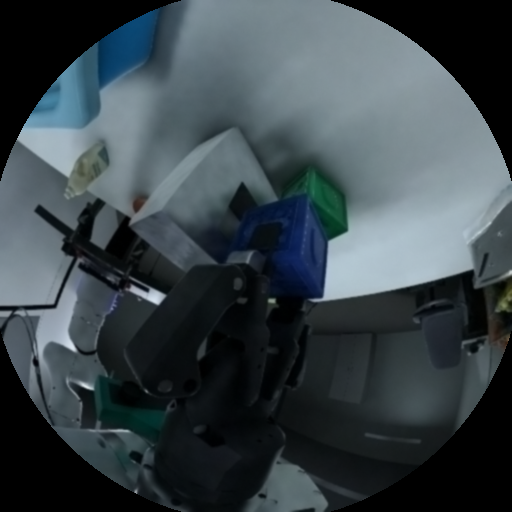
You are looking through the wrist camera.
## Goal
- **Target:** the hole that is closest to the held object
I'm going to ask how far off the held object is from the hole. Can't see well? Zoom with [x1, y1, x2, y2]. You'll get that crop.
[160, 160, 380, 380]
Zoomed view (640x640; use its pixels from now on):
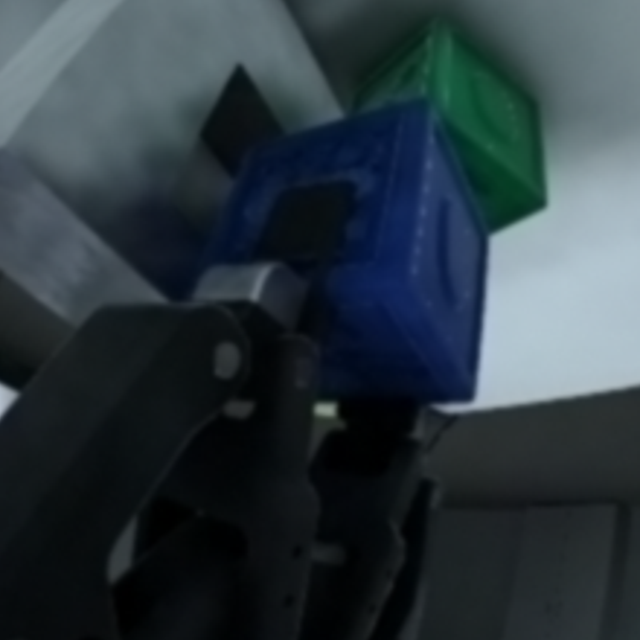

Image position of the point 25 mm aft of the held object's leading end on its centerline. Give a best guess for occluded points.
[351, 269]

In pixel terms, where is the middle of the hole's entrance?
[256, 186]

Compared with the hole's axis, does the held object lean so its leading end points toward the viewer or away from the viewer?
away

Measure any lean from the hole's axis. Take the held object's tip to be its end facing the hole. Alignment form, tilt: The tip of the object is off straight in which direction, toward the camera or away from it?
The tip is off straight by 4° away from the camera.

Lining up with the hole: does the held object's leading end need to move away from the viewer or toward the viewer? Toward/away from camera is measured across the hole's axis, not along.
away

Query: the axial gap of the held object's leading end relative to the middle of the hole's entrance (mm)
7.0 mm

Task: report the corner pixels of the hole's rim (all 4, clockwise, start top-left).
[239, 59], [314, 181], [273, 314], [167, 195]

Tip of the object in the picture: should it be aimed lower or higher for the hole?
higher

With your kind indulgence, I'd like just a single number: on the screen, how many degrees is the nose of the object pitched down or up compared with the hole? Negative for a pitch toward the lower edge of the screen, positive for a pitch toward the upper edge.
-4°

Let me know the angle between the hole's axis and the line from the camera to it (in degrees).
57°

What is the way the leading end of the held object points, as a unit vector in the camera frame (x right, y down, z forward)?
[-0.81, 0.09, 0.58]

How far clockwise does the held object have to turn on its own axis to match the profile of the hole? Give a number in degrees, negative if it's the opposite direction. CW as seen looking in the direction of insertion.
0

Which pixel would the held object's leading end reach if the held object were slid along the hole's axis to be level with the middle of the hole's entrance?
[251, 279]

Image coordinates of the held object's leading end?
[272, 278]

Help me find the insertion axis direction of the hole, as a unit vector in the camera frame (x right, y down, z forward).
[-0.85, 0.03, 0.52]
